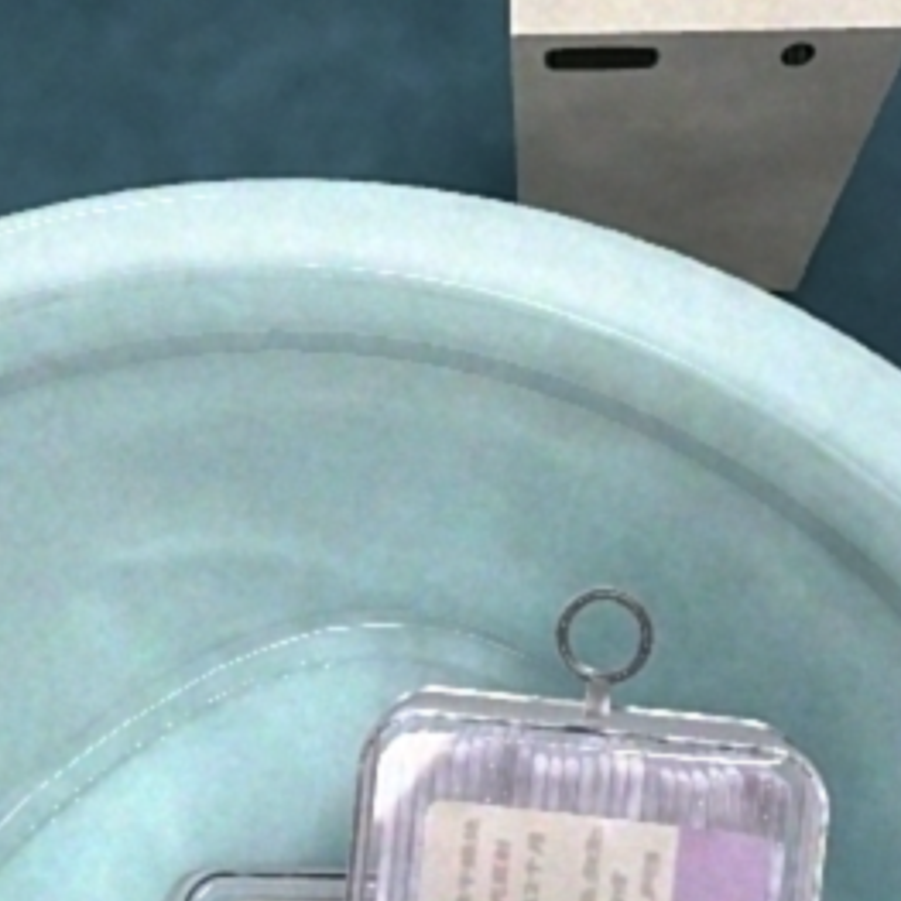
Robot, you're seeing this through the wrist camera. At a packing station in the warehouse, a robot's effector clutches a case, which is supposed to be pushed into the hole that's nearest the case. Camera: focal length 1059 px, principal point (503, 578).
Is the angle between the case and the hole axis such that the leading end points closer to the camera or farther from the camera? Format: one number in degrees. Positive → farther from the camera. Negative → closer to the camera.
-14

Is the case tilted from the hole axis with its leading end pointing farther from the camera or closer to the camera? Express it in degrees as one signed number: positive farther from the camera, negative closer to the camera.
-14

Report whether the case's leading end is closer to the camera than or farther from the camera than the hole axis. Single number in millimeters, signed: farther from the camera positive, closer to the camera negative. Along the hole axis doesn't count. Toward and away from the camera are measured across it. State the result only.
0.7

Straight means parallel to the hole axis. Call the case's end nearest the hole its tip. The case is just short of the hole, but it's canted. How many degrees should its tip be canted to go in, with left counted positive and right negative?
+7°

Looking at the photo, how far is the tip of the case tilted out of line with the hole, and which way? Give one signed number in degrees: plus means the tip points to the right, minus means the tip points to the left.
7°

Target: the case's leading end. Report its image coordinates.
(609, 586)

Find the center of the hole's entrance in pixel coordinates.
(601, 58)

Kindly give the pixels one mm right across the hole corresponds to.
7.0

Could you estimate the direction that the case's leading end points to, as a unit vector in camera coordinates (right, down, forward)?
[0.10, -0.99, -0.02]

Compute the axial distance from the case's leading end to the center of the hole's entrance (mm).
77.2 mm

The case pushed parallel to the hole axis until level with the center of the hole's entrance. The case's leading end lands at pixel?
(602, 61)

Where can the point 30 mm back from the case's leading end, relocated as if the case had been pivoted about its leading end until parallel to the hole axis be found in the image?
(612, 829)
